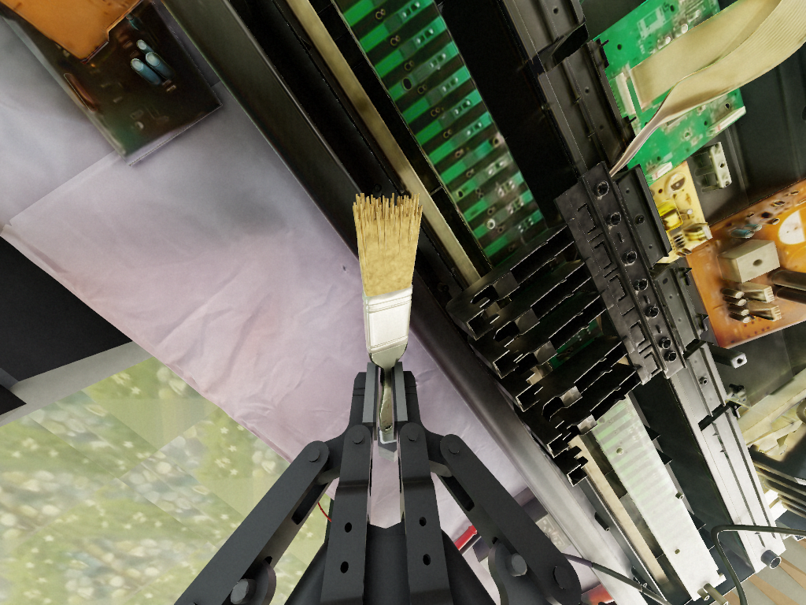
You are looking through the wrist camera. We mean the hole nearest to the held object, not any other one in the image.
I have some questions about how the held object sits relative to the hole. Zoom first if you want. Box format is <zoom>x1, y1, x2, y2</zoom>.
<zoom>330, 360, 430, 460</zoom>
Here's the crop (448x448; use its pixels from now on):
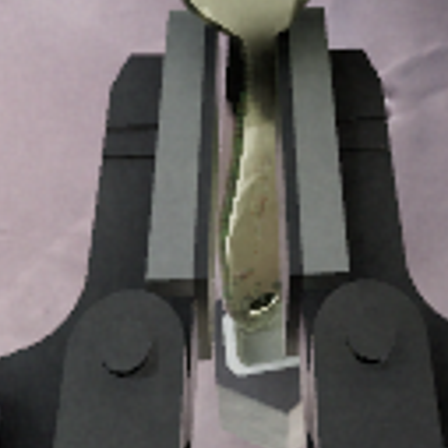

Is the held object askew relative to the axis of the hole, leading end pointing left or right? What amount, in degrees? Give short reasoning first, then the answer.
Leading end at [254, 312]
50 mm back along its center line: [255, 169]
If it were straight, that would be at [249, 173]
The difference has a component of 6.1 px right
At about 6.45 px/mm, that's 6.1 / 6.45 = 0.9 mm
Its back end leans asin(0.9 / 50) = 1° that way, so its leading end points left
=> left, 1 degree

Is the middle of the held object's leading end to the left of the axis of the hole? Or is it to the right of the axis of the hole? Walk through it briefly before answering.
Leading end at [254, 312], hole at [277, 332]
Gap along the axis ≈ 7.1 mm
Pushed straight in, it lands at [255, 328]
Its miss has a component of 22.0 px left
Scale that way ≈ 5.3 px/mm
Offset = 22.0 / 5.3 = 4.2 mm
=> left

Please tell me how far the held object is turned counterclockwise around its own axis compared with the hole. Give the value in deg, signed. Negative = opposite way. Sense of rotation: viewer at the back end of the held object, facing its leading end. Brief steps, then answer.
Across its leading end, its midline runs from [238, 319] to [270, 304]
Matched to the hole, that would run from [237, 315] to [272, 309]
So it's rolled about 15° counterclockwise
=> +15

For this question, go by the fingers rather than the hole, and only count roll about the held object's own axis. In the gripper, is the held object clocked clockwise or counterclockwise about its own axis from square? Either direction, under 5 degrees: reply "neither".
counterclockwise

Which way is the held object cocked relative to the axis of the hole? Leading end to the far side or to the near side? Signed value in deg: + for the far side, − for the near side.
-1

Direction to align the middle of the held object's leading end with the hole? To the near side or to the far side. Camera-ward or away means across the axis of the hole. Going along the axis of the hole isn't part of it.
near side

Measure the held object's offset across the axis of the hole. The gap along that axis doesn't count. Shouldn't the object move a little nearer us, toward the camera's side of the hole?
Yes

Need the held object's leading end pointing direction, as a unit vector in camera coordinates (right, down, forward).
[-0.04, 0.78, 0.62]

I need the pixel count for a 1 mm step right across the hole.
5.3
